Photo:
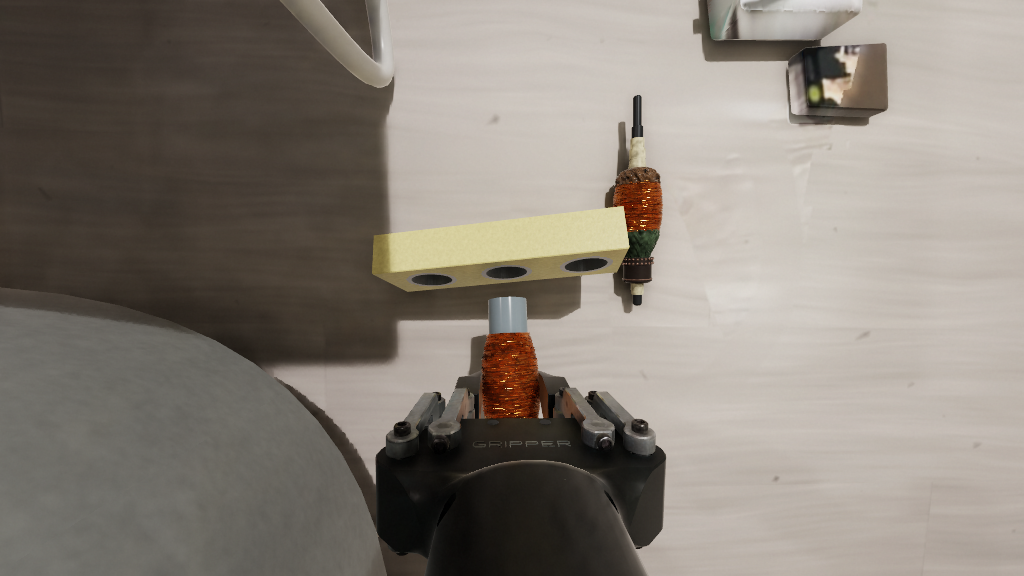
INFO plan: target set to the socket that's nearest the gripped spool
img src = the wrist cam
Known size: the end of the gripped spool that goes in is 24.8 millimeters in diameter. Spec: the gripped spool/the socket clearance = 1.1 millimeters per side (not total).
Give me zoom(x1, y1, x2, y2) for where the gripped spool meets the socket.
zoom(400, 210, 610, 420)
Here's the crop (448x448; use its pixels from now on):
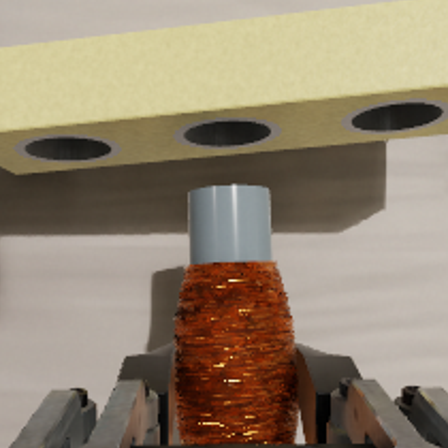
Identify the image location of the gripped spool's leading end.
(228, 191)
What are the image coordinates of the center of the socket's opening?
(227, 134)
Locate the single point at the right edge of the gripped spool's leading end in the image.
(269, 190)
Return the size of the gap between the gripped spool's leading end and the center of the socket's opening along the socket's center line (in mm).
18
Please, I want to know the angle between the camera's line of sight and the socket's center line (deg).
73
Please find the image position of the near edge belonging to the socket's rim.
(226, 120)
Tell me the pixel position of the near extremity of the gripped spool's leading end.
(228, 185)
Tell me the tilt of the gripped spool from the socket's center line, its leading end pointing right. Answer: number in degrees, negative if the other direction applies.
+1
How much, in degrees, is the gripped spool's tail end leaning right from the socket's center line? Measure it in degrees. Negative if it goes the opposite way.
-1
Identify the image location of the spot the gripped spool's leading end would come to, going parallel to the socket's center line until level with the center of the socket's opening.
(225, 134)
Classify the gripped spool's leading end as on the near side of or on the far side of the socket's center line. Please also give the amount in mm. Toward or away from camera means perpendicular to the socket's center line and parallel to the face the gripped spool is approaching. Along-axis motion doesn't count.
Can't tell exactly from this view: probably between 7 mm to the near side and 3 mm to the far side. I'd look again from closer, or from another side.
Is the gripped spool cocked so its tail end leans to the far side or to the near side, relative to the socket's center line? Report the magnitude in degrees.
4° to the far side
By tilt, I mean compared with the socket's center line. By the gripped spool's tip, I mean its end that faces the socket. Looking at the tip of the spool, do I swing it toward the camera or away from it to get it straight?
Away
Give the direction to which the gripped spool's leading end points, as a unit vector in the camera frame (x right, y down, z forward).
[-0.04, -0.98, 0.18]
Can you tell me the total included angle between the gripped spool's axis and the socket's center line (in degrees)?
4
